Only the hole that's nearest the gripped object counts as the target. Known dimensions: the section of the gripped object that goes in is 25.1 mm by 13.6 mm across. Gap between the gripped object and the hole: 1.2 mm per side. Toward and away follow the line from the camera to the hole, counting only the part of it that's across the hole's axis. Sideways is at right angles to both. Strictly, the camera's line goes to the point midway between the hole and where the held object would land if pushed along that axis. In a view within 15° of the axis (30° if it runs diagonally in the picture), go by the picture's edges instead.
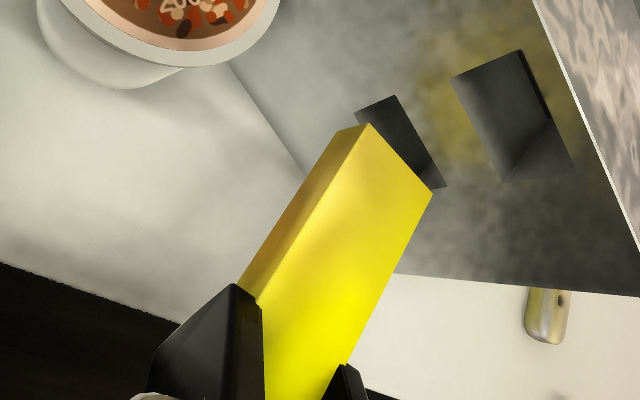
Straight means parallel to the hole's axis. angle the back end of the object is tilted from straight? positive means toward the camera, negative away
-8°

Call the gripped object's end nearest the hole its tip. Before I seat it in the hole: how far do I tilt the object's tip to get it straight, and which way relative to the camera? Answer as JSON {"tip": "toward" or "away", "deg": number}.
{"tip": "away", "deg": 8}

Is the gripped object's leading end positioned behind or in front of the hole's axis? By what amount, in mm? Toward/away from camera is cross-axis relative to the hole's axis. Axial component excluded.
In front, 4.0 mm

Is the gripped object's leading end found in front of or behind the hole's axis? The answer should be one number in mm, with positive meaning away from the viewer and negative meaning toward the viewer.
-4.0

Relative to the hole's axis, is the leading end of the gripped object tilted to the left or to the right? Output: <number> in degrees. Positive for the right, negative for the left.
-11

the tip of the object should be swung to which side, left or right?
right

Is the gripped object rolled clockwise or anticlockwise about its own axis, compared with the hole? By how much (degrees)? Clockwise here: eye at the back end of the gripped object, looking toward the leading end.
Clockwise, 1°

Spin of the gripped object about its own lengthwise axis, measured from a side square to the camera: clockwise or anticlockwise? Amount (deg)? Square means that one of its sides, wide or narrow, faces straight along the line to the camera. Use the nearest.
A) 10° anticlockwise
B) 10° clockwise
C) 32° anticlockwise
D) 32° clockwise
D
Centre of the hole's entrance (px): [399, 149]
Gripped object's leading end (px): [385, 160]
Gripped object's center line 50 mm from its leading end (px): [271, 353]
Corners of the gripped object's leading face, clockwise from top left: [334, 128], [371, 118], [437, 192], [397, 194]
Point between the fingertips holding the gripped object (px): [262, 358]
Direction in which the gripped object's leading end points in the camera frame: [0.50, -0.79, 0.36]
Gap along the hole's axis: 8.6 mm
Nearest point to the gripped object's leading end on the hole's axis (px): [380, 169]
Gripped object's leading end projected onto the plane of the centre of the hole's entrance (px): [405, 139]
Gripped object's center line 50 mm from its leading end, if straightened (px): [235, 320]
